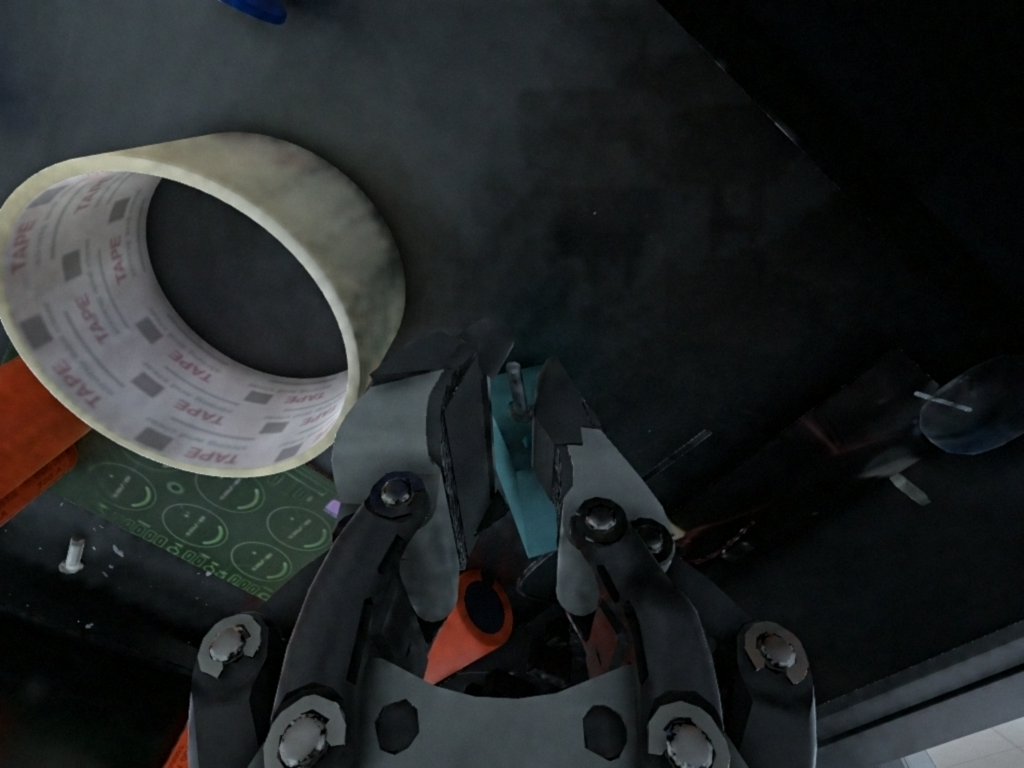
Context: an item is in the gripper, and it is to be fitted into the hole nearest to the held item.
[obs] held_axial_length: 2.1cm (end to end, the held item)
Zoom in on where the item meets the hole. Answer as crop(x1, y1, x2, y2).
crop(420, 320, 590, 490)
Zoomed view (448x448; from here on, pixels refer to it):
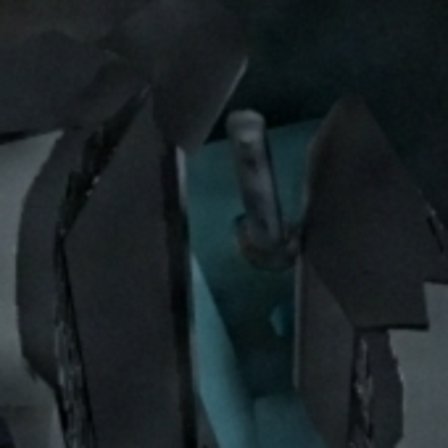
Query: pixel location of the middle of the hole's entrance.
(312,320)
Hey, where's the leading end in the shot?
(270,247)
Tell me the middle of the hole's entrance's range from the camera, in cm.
13.8 cm
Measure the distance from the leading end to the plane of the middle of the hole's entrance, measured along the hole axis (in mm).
6.9 mm
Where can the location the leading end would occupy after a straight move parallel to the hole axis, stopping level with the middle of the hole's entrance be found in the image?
(276,297)
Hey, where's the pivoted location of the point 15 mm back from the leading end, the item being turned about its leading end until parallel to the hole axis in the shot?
(255,128)
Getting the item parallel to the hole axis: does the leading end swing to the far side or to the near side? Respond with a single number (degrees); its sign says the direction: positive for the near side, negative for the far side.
20
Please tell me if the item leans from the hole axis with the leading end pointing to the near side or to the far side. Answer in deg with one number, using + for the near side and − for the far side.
-20
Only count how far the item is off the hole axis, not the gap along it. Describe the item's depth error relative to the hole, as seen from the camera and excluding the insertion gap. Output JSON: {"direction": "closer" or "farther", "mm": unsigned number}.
{"direction": "farther", "mm": 4.7}
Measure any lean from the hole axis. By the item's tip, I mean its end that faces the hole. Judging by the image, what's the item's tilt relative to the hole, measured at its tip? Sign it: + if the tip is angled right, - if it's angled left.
2°
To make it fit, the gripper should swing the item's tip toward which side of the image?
Left
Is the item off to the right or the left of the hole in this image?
The left
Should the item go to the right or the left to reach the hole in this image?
The right
